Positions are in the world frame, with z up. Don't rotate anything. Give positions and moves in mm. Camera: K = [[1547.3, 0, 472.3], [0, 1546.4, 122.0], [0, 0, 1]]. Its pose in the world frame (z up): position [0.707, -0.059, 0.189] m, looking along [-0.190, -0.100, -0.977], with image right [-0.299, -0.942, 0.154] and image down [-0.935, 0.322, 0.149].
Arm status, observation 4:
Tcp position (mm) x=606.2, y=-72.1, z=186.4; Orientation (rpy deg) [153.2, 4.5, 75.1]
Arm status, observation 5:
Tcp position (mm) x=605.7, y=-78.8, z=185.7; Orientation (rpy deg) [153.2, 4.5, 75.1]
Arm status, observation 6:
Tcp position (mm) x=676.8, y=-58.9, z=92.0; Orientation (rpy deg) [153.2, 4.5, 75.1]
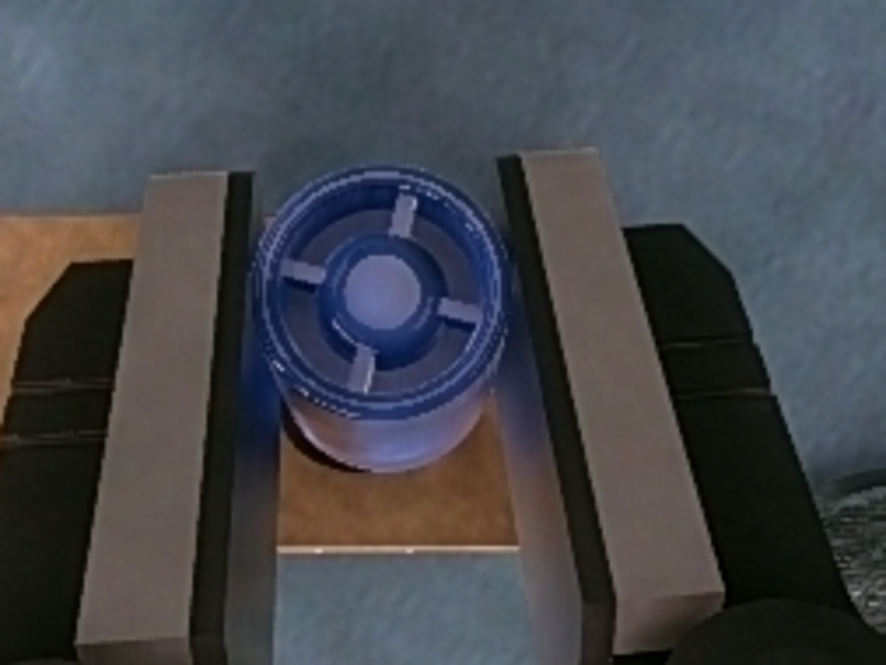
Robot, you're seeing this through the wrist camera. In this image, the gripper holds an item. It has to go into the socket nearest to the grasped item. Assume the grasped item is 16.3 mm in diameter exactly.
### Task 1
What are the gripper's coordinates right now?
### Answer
x=676.8, y=-58.9, z=92.0
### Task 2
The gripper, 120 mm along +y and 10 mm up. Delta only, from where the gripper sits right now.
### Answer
x=0.0, y=120.0, z=10.0
